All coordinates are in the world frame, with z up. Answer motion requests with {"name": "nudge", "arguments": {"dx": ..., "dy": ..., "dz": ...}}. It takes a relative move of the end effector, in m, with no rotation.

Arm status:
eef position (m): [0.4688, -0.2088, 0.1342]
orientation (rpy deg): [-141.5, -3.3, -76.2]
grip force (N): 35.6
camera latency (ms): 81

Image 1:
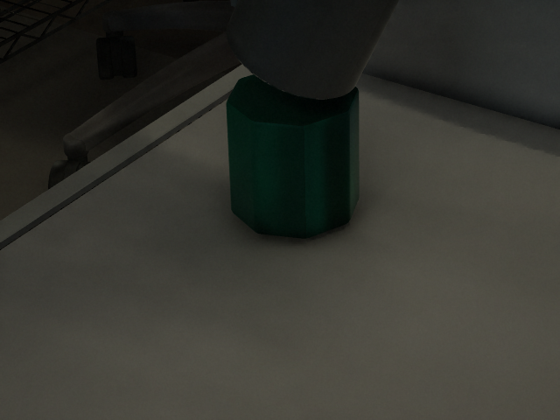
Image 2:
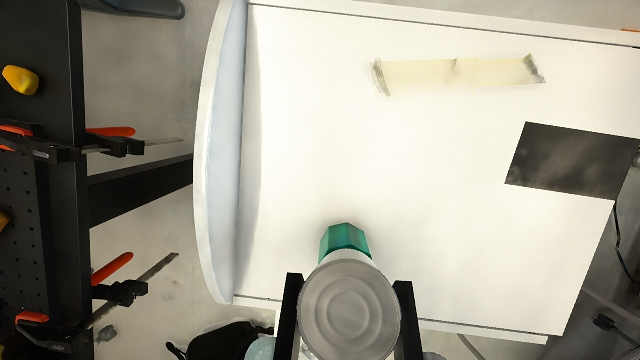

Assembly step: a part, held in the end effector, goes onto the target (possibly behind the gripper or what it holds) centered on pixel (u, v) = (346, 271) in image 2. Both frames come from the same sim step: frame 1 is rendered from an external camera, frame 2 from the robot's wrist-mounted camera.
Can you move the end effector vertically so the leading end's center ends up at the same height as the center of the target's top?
{"name": "nudge", "arguments": {"dx": 0.0000, "dy": 0.0000, "dz": -0.0130}}
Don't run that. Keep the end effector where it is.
{"name": "nudge", "arguments": {"dx": 0.0000, "dy": 0.0000, "dz": 0.0000}}
